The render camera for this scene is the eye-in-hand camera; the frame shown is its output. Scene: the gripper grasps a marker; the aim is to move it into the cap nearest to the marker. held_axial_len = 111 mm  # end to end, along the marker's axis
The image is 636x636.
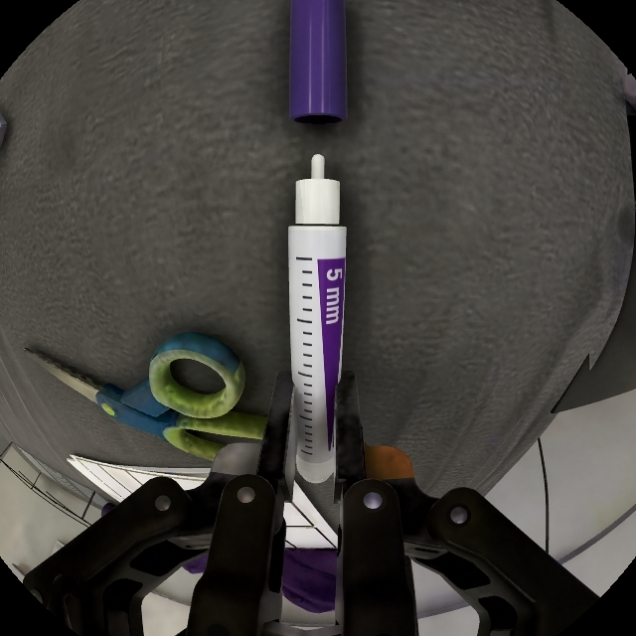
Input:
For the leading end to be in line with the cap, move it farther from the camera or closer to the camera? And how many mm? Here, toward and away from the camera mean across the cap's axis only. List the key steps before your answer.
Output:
Leading end at (318, 154), cap at (318, 119)
Gap along the axis ≈ 10.0 mm
Pushed straight in, it lands at (318, 118)
Its miss has a component of 1.1 px closer to the camera
Scale that way ≈ 0.71 px/mm
Offset = 1.1 / 0.71 = 1.5 mm
Final answer: farther, 1.5 mm
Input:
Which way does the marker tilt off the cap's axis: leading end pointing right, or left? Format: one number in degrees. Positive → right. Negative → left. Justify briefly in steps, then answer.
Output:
Leading end at (318, 154)
50 mm back along its center line: (316, 334)
If it were straight, that would be at (318, 320)
The difference has a component of 1.7 px left
At about 3.3 px/mm, that's 1.7 / 3.3 = 0.5 mm
Its back end leans asin(0.5 / 50) = 1° that way, so its leading end points right
Final answer: 1
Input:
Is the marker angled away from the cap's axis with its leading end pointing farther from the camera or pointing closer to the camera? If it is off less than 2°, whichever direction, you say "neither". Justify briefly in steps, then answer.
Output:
If it were straight, the marker would be seen about 86° from end-on
It's seen about 75° from end-on
Its back end leans 86 - 75 = 11° closer to the camera, so its leading end points farther from the camera
Final answer: farther
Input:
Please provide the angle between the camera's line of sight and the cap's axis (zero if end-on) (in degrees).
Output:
78°
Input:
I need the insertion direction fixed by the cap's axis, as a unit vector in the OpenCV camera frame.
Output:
[0.00, -0.87, -0.50]
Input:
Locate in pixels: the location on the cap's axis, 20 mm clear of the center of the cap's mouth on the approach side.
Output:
(318, 190)
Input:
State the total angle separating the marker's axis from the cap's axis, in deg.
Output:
11°
